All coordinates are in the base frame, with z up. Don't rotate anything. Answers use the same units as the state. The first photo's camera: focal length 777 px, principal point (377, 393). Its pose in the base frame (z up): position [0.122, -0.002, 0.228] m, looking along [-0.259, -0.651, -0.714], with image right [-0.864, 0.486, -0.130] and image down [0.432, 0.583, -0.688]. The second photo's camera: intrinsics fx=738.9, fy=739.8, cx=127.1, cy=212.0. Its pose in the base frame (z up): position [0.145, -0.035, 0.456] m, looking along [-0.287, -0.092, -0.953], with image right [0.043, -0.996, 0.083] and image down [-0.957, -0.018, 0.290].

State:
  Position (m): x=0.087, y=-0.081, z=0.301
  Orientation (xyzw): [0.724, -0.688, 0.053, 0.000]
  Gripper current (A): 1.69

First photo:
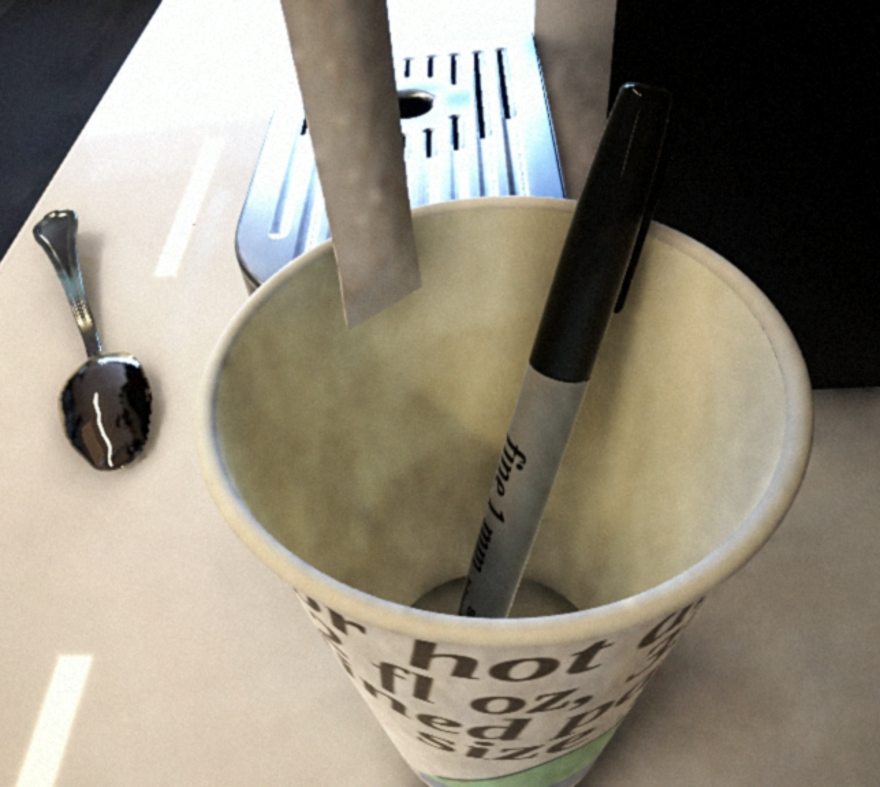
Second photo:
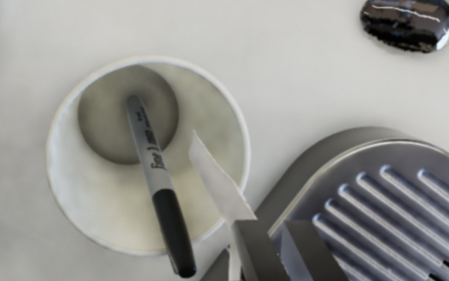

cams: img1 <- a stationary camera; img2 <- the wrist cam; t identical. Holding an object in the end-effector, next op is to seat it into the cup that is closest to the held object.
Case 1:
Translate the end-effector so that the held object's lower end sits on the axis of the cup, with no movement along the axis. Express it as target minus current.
x=-0.007, y=0.019, z=0.000
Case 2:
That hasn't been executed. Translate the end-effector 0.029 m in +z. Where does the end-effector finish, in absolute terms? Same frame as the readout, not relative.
x=0.087, y=-0.081, z=0.330
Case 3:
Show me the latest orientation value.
[0.724, -0.688, 0.053, 0.000]
